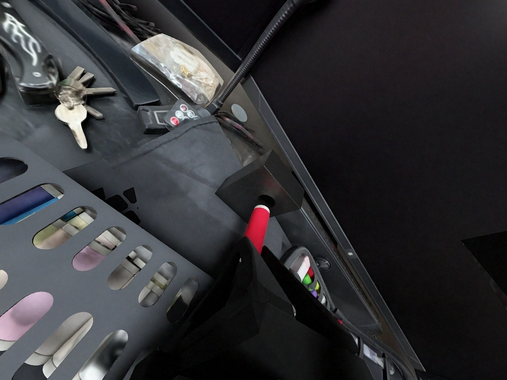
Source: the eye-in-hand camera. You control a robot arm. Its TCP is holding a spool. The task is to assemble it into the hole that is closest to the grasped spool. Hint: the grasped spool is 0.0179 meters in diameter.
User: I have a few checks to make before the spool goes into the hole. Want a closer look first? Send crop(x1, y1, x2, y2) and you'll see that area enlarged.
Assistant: crop(190, 170, 290, 270)
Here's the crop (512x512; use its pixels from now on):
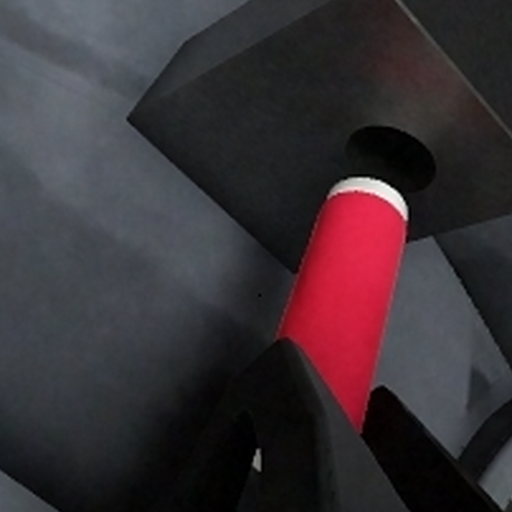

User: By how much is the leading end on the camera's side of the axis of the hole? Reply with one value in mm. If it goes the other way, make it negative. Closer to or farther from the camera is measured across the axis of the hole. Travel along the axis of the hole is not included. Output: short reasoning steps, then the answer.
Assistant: Leading end at x=367, y=207, hole at x=389, y=160
Gap along the axis ≈ 16.0 mm
Pushed straight in, it lands at x=389, y=153
Its miss has a component of 6.6 px nearer to the camera
Scale that way ≈ 2.98 px/mm
Offset = 6.6 / 2.98 = 2.2 mm
Answer: 2.2

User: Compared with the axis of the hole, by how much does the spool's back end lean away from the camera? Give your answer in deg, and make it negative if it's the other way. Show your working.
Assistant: If it were straight, the spool would be seen about 53° from end-on
It's seen about 45° from end-on
Its back end leans 53 - 45 = 8° nearer to the camera, so its leading end points further from the camera
Answer: -8

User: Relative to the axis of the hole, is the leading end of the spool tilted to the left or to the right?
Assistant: Left
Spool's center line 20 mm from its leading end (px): x=346, y=279
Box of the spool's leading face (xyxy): [327, 176, 407, 236]
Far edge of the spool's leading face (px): x=357, y=233
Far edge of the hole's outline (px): x=378, y=187
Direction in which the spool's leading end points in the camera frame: [0.24, -0.58, 0.78]
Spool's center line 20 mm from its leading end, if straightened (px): x=335, y=284
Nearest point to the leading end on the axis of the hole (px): x=367, y=214
